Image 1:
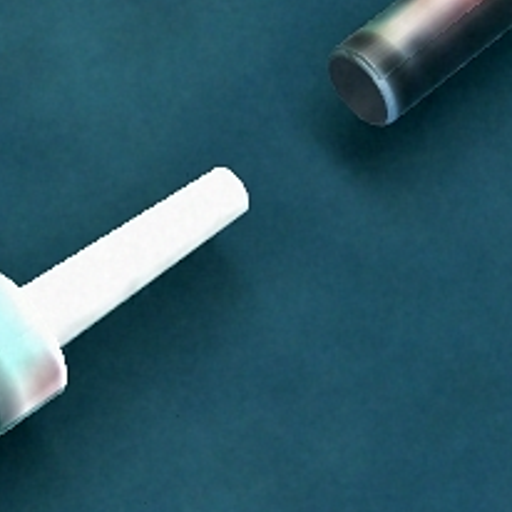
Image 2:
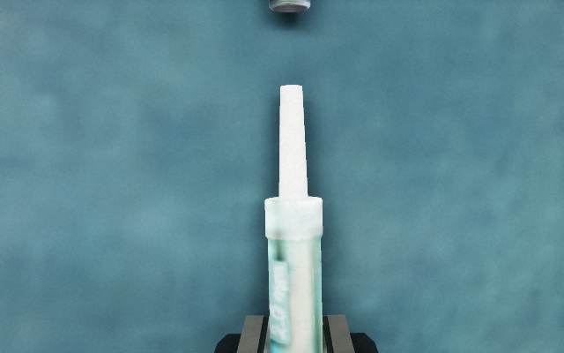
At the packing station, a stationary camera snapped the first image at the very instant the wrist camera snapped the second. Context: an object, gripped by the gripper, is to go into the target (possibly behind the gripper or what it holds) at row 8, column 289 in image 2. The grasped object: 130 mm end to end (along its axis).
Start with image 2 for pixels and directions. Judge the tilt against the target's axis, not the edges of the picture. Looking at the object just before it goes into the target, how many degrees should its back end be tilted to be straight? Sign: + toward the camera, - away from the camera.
-7°
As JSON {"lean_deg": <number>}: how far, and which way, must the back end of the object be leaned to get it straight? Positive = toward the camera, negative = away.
{"lean_deg": -7}
